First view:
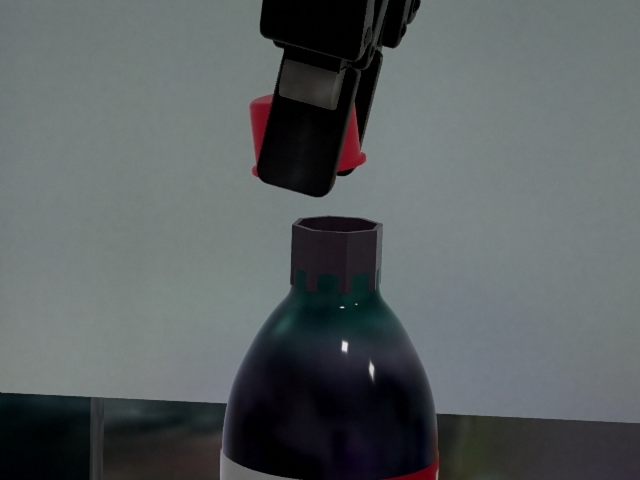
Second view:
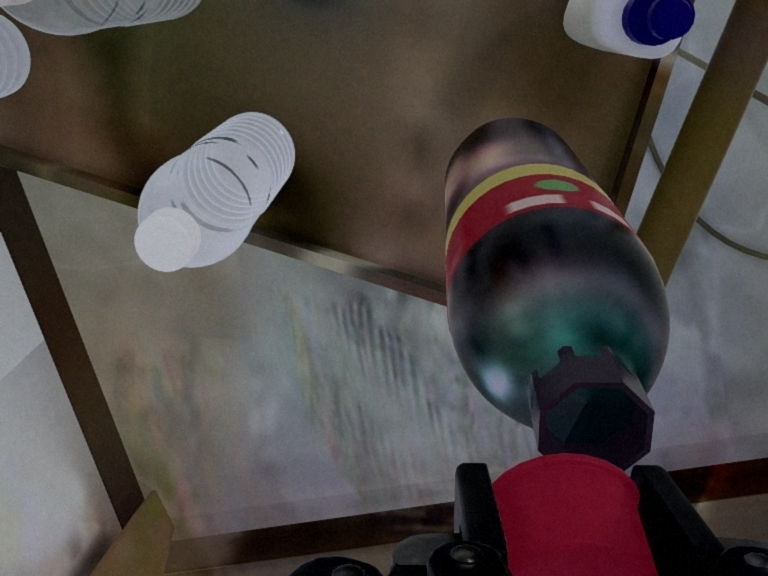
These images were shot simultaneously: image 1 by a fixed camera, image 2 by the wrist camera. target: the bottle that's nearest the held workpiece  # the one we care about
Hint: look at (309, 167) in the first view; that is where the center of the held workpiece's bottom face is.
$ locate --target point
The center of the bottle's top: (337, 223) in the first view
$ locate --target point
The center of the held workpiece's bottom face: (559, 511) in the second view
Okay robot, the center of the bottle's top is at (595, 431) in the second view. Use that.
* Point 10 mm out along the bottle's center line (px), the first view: (339, 188)
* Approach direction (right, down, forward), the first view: [-0.04, 0.98, 0.21]
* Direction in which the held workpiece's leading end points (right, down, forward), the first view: [0.12, 0.98, 0.19]
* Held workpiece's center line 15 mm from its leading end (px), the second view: (571, 572)
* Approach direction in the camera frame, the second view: [0.06, -0.37, 0.93]
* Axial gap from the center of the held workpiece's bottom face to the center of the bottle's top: 14 mm
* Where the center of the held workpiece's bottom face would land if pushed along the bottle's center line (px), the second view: (550, 472)
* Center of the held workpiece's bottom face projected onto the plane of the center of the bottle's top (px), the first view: (307, 214)
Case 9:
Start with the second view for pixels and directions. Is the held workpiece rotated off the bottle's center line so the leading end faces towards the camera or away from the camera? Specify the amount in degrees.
Towards, 9°
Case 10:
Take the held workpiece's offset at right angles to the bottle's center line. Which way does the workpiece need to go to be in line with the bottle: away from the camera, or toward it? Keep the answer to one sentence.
It needs to go toward the camera.
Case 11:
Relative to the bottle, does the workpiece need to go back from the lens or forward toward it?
Forward toward the lens, 7 mm.
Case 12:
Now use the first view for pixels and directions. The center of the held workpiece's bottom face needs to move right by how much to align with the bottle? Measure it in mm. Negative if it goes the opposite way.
9
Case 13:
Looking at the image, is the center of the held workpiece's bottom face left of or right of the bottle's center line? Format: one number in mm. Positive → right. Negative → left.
-9
